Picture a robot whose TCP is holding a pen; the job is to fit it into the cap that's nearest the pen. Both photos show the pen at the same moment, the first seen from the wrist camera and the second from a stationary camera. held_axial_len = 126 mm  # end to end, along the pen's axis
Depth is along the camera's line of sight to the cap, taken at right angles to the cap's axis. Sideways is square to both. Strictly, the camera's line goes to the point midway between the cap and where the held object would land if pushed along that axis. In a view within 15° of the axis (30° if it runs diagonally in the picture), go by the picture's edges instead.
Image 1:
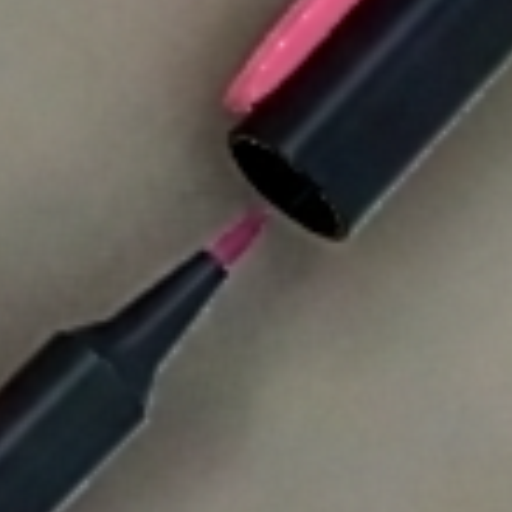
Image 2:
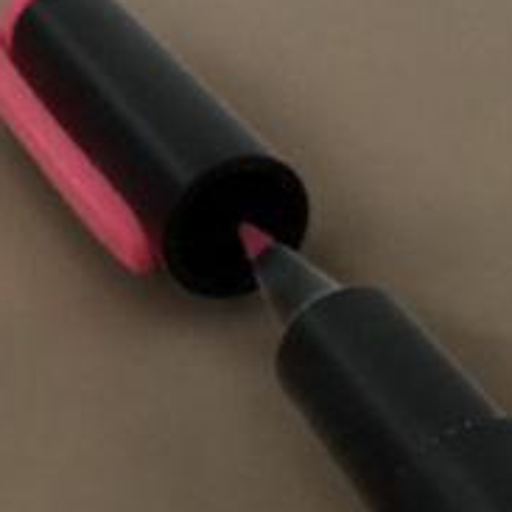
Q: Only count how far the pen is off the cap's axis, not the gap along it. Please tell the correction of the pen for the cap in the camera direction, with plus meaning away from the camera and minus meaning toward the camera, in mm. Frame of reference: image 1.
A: +2 mm
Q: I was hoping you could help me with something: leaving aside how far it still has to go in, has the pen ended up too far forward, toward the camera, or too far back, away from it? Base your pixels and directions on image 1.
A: forward
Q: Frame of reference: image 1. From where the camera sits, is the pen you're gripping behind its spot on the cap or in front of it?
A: In front
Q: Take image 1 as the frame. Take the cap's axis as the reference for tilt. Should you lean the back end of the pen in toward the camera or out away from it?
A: away
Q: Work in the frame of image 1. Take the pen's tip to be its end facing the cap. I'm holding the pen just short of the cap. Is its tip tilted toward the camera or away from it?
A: Away from the camera.
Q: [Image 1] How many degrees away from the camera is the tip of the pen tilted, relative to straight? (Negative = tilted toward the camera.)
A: 3°
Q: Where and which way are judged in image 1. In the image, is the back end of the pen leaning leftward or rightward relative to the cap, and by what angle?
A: Leftward, 2°
